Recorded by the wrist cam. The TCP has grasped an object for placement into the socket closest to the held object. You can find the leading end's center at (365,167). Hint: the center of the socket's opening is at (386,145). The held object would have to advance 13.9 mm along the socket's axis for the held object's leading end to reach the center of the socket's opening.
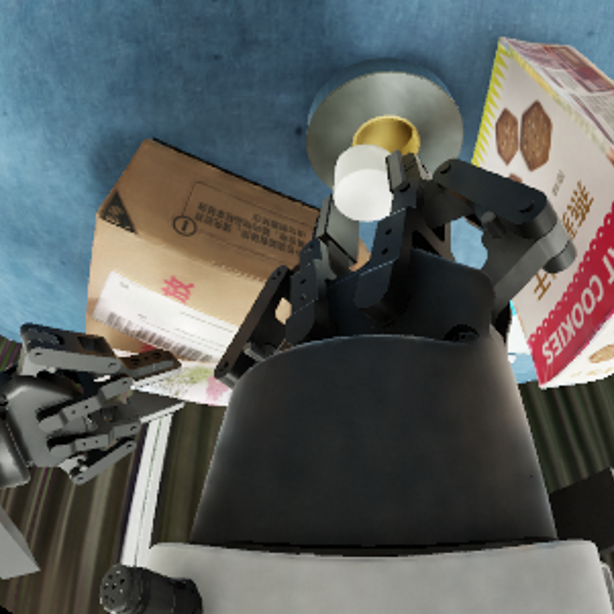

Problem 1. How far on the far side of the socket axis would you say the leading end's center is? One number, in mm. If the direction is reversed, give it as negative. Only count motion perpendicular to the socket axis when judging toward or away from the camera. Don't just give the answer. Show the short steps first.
Leading end at (365,167), socket at (386,145)
Gap along the axis ≈ 13.9 mm
Pushed straight in, it lands at (363,152)
Its miss has a component of 4.0 px further from the camera
Scale that way ≈ 1.5 px/mm
Offset = 4.0 / 1.5 = 2.7 mm
Answer: 2.7

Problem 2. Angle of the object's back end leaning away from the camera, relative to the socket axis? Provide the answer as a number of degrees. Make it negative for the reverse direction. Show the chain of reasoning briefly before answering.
Leading end at (365,167)
20 mm back along its center line: (368,192)
If it were straight, that would be at (368,192)
The difference has a component of 0.4 px further from the camera
At about 1.56 px/mm, that's 0.4 / 1.56 = 0.3 mm
Its back end leans asin(0.3 / 20) = 1° that way, so its leading end points nearer to the camera
Answer: 1

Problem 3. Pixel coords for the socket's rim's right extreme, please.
(417,140)

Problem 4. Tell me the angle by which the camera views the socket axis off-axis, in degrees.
35
